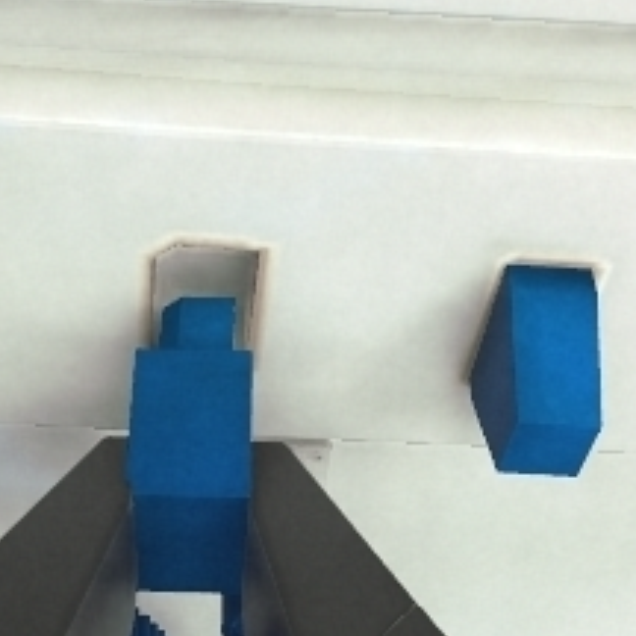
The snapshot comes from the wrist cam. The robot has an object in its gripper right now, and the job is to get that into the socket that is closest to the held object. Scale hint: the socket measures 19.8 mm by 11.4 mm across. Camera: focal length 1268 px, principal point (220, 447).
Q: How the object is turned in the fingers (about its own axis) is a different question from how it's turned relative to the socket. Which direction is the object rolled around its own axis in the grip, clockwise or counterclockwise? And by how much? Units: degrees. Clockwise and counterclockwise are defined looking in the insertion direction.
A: 1 degree counterclockwise
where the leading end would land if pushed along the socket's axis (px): (199, 326)
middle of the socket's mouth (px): (201, 309)
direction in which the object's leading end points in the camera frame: [0.03, -0.85, 0.53]
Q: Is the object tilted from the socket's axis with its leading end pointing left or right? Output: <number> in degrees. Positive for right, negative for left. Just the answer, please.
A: +1
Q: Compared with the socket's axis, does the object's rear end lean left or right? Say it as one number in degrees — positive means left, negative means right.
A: +1
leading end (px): (199, 343)
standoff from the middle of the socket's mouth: 2.5 mm
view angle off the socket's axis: 49 degrees
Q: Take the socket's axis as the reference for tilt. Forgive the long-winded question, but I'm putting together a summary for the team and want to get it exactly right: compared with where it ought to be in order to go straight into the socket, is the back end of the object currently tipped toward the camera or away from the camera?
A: Away
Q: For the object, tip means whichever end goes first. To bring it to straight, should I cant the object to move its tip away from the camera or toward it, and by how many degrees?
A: Tip away from the camera, 2°
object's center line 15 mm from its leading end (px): (194, 456)
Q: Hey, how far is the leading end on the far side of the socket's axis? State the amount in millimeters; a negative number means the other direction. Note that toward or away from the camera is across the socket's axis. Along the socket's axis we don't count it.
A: +2.9
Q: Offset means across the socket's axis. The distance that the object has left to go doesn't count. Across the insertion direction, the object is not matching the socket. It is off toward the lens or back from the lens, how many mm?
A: Back from the lens, 2.9 mm.
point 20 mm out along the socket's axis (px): (197, 457)
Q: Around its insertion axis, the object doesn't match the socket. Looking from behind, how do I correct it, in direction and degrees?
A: Clockwise by 3°
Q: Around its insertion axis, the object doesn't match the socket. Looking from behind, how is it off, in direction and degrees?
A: Counter-clockwise by 3°
